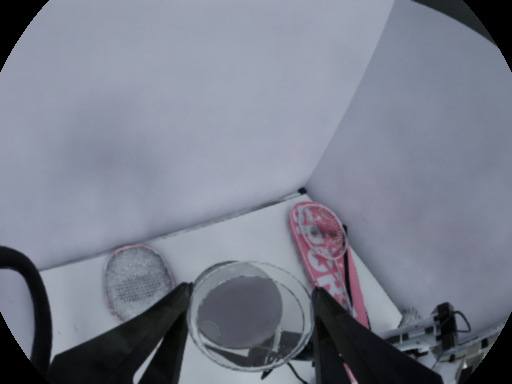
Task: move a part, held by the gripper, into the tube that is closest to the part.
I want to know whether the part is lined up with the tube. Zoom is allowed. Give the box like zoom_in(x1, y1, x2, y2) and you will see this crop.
zoom_in(110, 184, 310, 384)
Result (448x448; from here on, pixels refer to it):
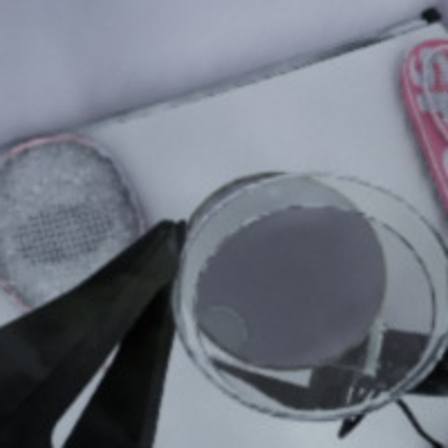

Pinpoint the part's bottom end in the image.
x=314, y=301

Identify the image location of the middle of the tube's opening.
x=286, y=267

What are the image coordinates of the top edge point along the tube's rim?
x=290, y=176

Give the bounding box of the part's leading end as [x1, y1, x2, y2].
[193, 205, 435, 416]

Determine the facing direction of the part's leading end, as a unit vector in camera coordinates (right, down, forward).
[-0.03, 0.85, 0.53]

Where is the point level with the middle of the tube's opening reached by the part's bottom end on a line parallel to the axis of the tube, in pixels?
x=297, y=309

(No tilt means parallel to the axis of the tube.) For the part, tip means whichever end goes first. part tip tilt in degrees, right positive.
13.7

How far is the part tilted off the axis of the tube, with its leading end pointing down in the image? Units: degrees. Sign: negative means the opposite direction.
12.4

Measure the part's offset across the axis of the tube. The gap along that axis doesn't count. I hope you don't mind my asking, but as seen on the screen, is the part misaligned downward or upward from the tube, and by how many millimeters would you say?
Downward, 13.3 mm

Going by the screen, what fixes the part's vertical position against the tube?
Bring it higher
